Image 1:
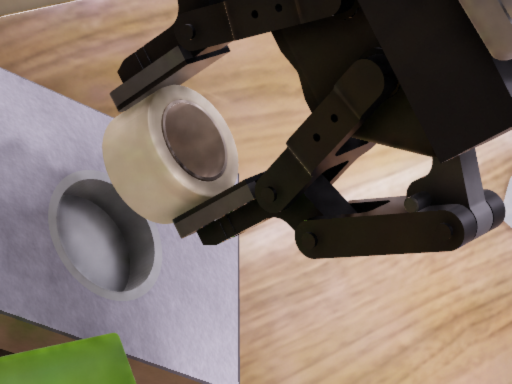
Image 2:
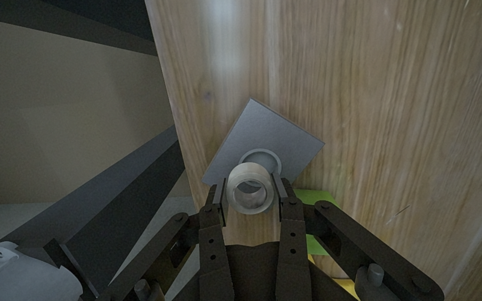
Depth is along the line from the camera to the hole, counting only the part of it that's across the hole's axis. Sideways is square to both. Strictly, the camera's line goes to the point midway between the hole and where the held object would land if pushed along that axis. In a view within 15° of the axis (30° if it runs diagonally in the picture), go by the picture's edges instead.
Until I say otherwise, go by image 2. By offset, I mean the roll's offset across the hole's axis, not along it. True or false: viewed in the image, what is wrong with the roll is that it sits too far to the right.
False
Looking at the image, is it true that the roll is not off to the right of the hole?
Yes
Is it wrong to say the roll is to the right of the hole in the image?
Yes
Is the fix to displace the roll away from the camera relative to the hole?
Yes
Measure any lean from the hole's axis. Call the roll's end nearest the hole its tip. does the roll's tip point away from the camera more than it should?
yes
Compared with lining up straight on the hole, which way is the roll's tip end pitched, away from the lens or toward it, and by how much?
Away from the lens, 4°
